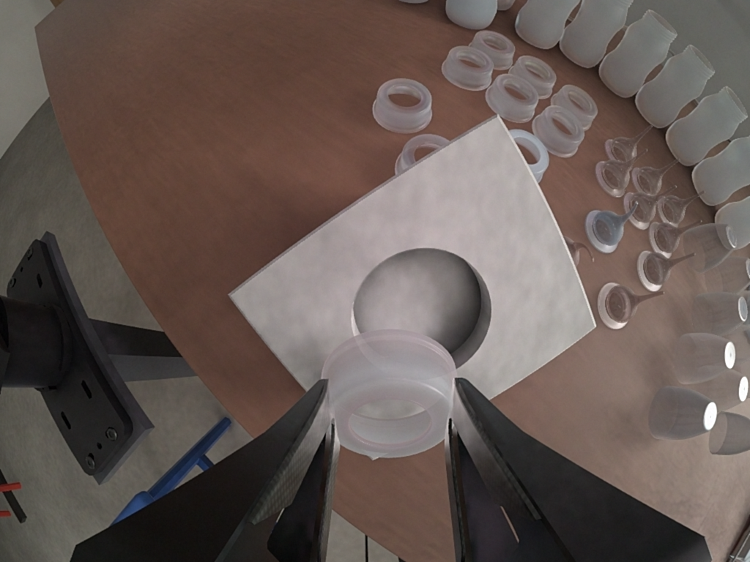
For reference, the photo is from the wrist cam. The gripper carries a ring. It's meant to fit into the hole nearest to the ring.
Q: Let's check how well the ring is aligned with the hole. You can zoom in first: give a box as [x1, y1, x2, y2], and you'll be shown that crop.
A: [170, 222, 510, 562]
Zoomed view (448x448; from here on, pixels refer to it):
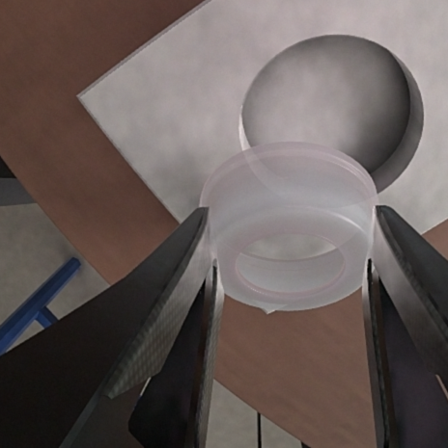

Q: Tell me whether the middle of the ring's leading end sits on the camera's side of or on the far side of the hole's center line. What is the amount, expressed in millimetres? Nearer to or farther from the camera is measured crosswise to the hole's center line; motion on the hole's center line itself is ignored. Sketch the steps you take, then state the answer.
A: Leading end at (289, 210), hole at (334, 128)
Gap along the axis ≈ 5.8 mm
Pushed straight in, it lands at (288, 198)
Its miss has a component of 59.8 px away from the camera
Scale that way ≈ 3.48 px/mm
Offset = 59.8 / 3.48 = 17.2 mm
Answer: far side, 17.2 mm

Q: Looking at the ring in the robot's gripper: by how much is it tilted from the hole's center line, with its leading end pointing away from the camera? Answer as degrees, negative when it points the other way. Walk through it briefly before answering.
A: If it were straight, the ring would be seen about 33° from end-on
It's seen about 46° from end-on
Its tail end leans 46 - 33 = 13° away from the camera, so its leading end points towards the camera
Answer: -13

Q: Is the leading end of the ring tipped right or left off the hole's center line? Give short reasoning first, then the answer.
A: Leading end at (289, 210)
10 mm back along its center line: (289, 240)
If it were straight, that would be at (290, 233)
The difference has a component of 2.9 px left
At about 4.32 px/mm, that's 2.9 / 4.32 = 0.7 mm
Its tail end leans asin(0.7 / 10) = 4° that way, so its leading end points right
Answer: right

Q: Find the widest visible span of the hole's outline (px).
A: 187 px

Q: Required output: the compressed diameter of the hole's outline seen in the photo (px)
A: 171 px

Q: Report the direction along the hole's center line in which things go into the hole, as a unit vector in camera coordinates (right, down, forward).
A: [-0.01, -0.26, 0.96]

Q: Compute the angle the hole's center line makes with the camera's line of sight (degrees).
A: 24 deg

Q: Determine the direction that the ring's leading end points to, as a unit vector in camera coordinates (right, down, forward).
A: [0.01, -0.48, 0.88]

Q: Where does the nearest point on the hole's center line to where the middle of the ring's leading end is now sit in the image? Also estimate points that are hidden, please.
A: (337, 137)
